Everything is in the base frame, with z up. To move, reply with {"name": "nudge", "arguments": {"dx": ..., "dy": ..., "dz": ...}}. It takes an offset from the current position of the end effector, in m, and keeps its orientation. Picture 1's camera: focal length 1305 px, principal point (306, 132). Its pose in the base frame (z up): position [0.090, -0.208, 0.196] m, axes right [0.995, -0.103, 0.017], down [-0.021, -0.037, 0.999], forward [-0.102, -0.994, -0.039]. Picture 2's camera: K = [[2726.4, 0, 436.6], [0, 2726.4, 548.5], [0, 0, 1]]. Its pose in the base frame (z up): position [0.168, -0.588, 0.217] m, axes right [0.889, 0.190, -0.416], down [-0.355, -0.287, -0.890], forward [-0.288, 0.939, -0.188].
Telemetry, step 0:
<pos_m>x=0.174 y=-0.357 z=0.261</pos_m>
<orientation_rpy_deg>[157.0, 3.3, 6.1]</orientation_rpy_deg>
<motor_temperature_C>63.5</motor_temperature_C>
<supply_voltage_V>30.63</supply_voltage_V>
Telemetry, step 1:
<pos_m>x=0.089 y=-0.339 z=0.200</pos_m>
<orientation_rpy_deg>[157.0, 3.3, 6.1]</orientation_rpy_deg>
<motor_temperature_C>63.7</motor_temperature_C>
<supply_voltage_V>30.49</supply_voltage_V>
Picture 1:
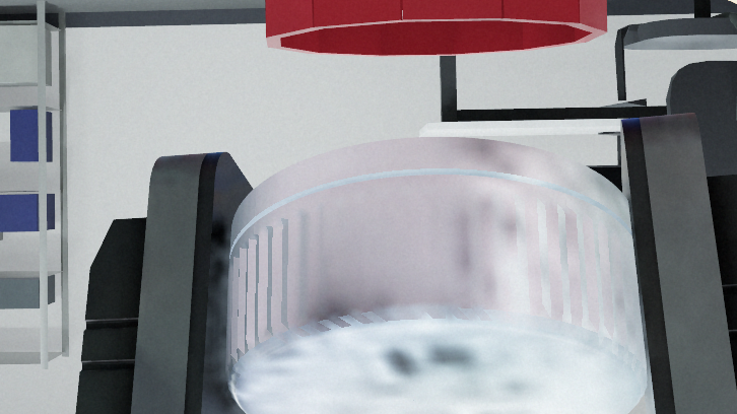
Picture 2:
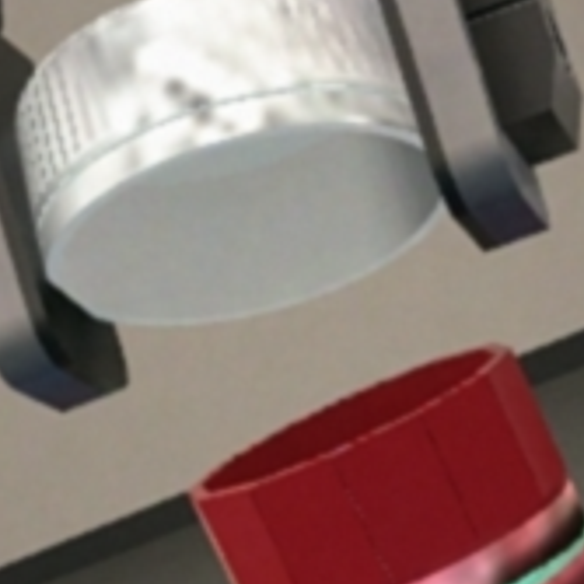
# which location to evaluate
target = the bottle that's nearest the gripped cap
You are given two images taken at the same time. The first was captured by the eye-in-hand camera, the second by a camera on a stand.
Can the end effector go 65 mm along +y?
{"name": "nudge", "arguments": {"dx": 0.000, "dy": 0.065, "dz": 0.000}}

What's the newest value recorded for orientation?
[157.0, 3.3, 6.1]
